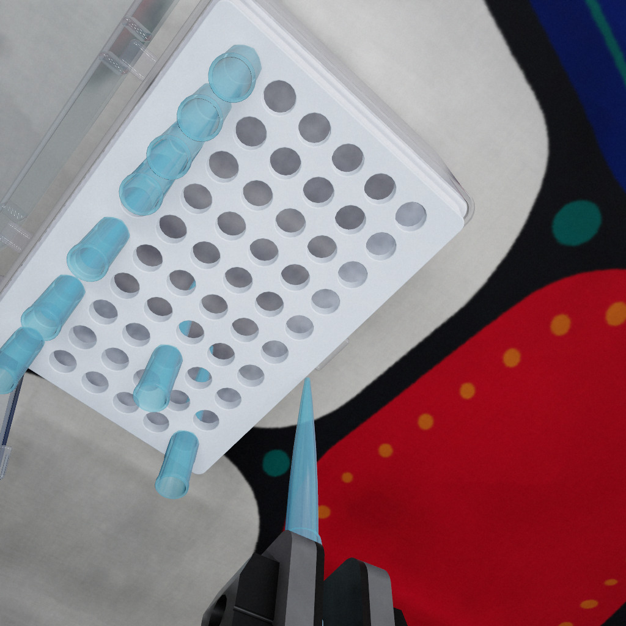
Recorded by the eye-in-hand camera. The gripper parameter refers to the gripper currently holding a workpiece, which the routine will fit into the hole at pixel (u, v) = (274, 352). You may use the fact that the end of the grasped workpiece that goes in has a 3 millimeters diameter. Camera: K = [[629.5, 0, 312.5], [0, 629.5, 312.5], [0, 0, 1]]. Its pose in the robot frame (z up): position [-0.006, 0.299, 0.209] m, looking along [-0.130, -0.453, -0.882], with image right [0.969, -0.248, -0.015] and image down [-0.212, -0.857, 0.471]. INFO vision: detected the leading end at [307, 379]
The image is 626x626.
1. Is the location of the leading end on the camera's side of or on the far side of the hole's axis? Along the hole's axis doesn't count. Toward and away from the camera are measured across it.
far side

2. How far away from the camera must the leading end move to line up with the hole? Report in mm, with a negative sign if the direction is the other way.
-5.5

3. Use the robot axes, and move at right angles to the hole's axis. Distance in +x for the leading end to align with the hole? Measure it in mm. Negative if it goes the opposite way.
-7.3

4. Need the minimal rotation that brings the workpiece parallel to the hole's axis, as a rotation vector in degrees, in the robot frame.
[-5, 2, 0]

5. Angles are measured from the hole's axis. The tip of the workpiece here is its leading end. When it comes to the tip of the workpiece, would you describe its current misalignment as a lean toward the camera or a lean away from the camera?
Toward

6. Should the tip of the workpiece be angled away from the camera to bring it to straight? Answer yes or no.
yes

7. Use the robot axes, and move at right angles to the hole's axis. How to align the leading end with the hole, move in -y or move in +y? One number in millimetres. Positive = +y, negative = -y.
8.5

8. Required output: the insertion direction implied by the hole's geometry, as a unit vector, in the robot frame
[0.00, 0.00, -1.00]

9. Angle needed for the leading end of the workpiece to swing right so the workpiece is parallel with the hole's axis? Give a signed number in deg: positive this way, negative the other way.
0
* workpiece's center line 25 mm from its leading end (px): [304, 445]
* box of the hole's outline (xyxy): [260, 341, 287, 364]
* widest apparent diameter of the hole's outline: 27 px
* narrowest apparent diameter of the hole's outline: 23 px
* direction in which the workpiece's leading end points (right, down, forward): [0.02, -0.55, 0.83]
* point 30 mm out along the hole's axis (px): [265, 420]
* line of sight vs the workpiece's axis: 40°
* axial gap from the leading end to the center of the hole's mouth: 3.5 mm
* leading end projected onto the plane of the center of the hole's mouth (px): [307, 372]
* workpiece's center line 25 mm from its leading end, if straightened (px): [305, 437]
